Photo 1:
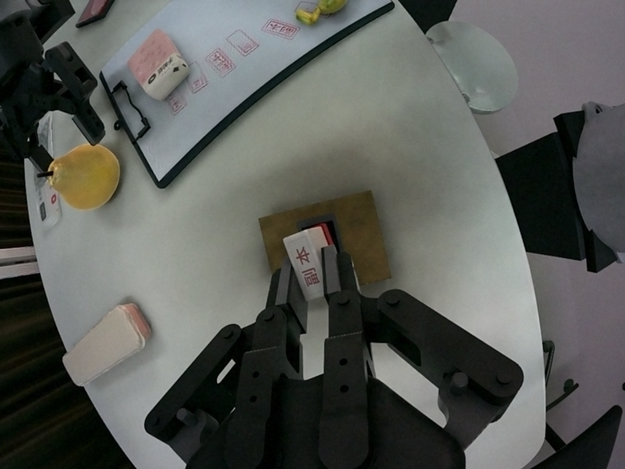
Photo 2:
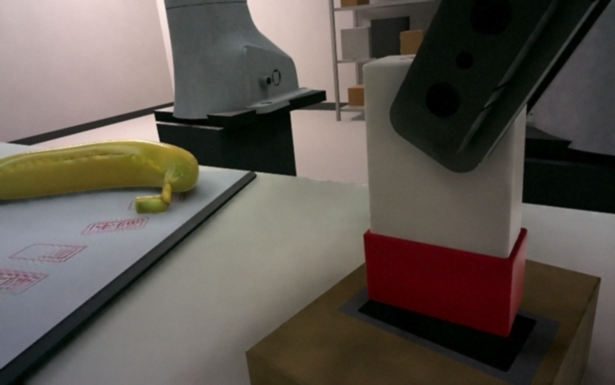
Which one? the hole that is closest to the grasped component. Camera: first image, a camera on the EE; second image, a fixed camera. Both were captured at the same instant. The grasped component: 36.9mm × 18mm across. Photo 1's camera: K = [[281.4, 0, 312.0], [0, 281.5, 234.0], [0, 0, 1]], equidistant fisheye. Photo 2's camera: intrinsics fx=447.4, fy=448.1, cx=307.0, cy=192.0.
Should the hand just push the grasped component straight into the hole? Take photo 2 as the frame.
No. Turn the grasped component 7° clockwise, as seen from its back end. Then slide it straight in.
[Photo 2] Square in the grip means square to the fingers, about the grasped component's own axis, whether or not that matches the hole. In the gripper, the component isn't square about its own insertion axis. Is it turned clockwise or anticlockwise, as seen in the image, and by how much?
anticlockwise, 5°
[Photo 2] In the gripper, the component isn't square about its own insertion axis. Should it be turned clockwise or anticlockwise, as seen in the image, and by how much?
clockwise, 5°
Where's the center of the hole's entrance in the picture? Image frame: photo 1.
(323, 252)
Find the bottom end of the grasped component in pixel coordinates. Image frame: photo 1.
(323, 252)
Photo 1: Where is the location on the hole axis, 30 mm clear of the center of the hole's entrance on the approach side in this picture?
(319, 256)
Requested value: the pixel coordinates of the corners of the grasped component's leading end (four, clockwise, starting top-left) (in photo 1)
(302, 232), (325, 223), (344, 272), (320, 281)
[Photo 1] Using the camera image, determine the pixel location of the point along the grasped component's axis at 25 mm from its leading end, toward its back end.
(318, 256)
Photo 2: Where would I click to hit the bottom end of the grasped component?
(442, 298)
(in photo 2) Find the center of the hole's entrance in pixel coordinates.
(442, 315)
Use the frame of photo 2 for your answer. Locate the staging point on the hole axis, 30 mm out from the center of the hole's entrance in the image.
(444, 216)
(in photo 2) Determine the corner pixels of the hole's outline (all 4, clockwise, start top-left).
(356, 311), (397, 275), (537, 320), (507, 373)
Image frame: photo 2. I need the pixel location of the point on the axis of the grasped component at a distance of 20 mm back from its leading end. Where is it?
(442, 233)
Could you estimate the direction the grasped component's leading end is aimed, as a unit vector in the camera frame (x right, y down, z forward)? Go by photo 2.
[0.11, 0.92, 0.37]
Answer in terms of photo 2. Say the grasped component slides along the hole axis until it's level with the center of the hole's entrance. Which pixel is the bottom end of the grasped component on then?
(442, 315)
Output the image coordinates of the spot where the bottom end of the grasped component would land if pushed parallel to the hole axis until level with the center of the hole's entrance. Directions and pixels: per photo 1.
(323, 251)
